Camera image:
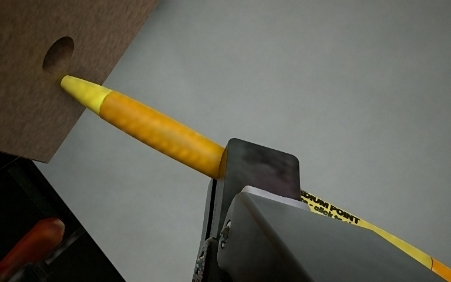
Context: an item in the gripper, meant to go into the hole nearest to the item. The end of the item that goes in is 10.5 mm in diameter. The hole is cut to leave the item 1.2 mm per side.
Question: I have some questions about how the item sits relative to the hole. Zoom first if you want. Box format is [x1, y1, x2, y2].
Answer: [20, 20, 170, 170]
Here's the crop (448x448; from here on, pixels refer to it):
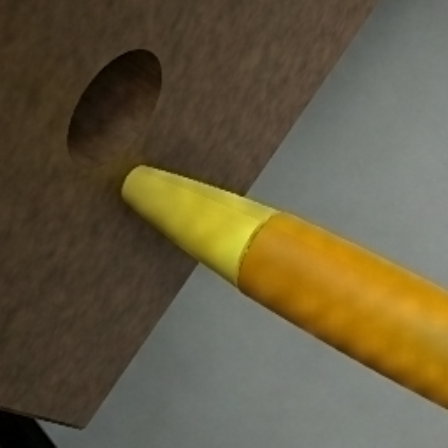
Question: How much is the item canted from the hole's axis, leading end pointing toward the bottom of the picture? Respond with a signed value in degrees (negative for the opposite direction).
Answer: +4
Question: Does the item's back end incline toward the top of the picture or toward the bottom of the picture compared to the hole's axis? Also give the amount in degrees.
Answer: 4 degrees up
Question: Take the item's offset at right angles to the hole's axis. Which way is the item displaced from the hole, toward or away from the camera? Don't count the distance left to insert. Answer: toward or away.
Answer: away
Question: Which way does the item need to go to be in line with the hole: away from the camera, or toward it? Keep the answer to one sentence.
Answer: It needs to go toward the camera.
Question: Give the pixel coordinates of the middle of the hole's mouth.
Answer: [116, 109]
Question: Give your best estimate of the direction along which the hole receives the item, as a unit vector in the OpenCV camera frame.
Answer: [-0.84, -0.53, 0.12]
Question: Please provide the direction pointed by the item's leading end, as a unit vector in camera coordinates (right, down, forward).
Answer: [-0.88, -0.47, 0.09]
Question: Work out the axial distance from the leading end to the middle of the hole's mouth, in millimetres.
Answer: 0
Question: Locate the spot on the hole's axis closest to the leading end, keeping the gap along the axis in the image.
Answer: [119, 111]
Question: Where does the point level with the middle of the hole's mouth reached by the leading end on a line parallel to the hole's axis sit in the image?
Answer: [129, 180]
